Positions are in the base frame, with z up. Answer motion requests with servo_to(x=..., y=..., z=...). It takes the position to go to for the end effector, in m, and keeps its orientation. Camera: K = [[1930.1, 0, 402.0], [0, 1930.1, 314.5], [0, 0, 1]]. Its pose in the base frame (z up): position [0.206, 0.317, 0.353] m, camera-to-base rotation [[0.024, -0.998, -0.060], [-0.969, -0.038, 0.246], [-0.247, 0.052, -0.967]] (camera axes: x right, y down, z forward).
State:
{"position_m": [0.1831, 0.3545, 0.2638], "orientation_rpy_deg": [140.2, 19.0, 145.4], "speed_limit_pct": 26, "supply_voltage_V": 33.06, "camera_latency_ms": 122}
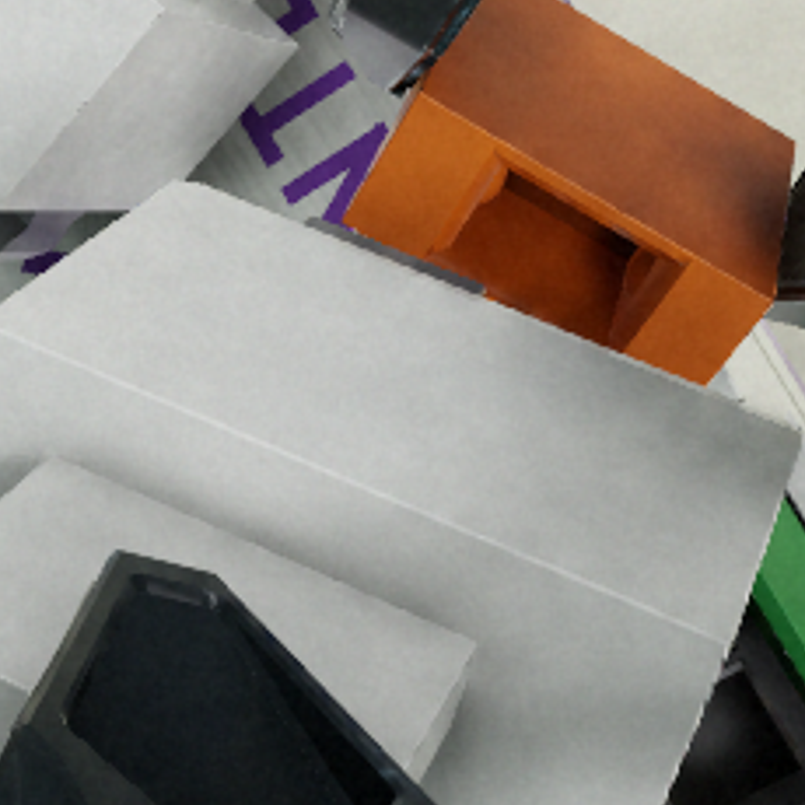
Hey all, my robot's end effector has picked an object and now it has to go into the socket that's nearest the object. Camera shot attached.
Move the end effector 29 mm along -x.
servo_to(x=0.1541, y=0.3545, z=0.2638)
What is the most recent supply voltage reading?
33.06 V
